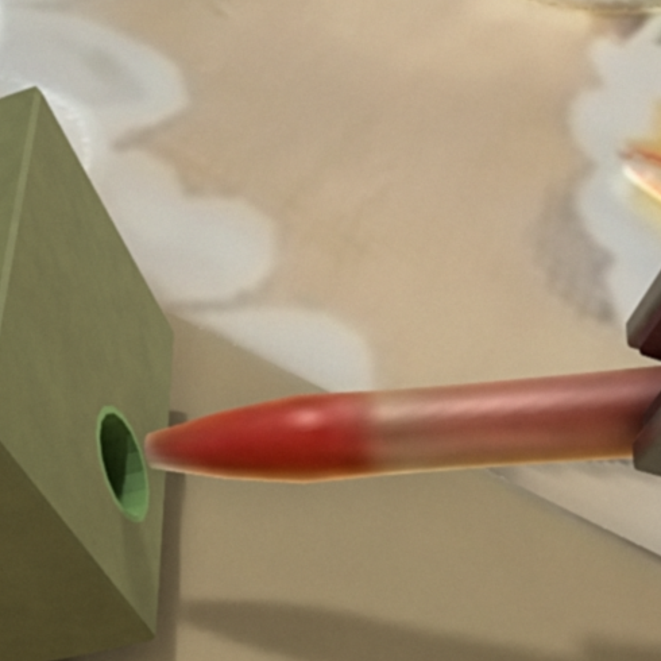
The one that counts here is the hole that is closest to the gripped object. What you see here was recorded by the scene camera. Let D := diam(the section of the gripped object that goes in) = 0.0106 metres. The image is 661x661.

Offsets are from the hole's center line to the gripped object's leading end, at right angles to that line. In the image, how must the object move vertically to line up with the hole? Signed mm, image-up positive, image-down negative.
-0.8 mm
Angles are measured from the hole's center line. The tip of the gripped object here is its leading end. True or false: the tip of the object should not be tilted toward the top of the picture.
True
